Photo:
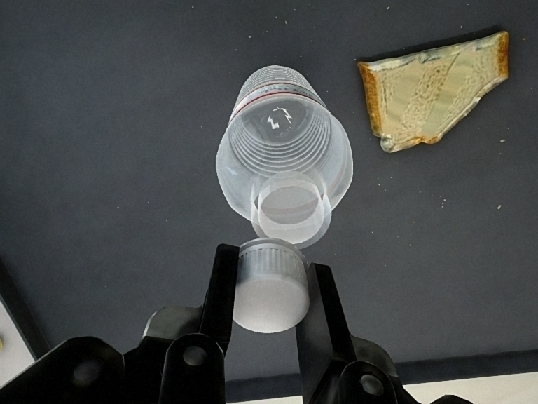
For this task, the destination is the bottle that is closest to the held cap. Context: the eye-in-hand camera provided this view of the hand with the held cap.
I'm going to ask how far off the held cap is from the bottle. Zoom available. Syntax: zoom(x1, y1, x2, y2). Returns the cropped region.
zoom(160, 150, 370, 360)
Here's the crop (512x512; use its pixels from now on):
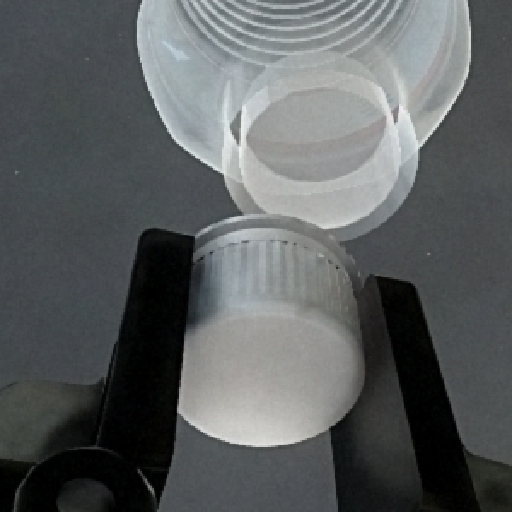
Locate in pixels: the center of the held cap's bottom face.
(262, 291)
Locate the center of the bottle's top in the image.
(320, 161)
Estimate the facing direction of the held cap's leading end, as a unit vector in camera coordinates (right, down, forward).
[-0.01, -0.51, 0.86]
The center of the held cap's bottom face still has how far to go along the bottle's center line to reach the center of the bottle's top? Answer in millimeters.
6 mm
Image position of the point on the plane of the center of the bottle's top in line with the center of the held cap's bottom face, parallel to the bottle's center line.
(262, 265)
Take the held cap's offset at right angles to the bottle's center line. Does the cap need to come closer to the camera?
Yes.
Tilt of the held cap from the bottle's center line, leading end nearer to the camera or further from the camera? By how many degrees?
Nearer, 5°
